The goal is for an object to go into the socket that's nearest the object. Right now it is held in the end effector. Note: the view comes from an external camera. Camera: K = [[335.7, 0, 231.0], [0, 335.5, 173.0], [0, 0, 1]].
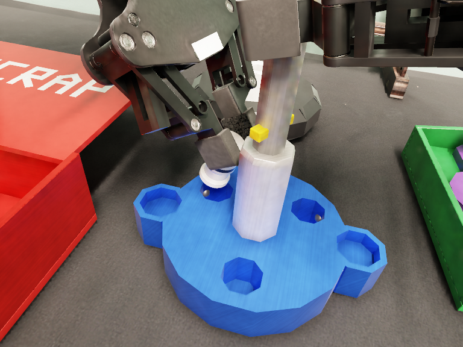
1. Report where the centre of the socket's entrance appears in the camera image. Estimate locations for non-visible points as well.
(216, 189)
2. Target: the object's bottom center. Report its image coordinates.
(213, 177)
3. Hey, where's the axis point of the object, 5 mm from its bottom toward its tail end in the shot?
(215, 172)
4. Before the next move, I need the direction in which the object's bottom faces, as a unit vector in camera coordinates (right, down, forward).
[-0.32, 0.62, 0.72]
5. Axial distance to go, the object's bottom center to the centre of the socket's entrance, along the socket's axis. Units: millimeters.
5 mm
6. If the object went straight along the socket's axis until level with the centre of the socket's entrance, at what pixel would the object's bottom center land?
(213, 183)
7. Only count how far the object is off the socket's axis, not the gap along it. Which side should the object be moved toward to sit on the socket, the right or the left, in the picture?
right
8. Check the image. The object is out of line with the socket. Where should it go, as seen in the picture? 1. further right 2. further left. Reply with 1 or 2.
1
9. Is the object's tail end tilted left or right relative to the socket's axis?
Right
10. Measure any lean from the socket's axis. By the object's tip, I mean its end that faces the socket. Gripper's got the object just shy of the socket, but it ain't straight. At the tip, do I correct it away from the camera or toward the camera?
Toward
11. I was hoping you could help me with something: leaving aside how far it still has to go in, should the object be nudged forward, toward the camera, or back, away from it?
forward
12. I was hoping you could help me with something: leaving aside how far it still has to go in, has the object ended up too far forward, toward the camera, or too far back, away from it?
back
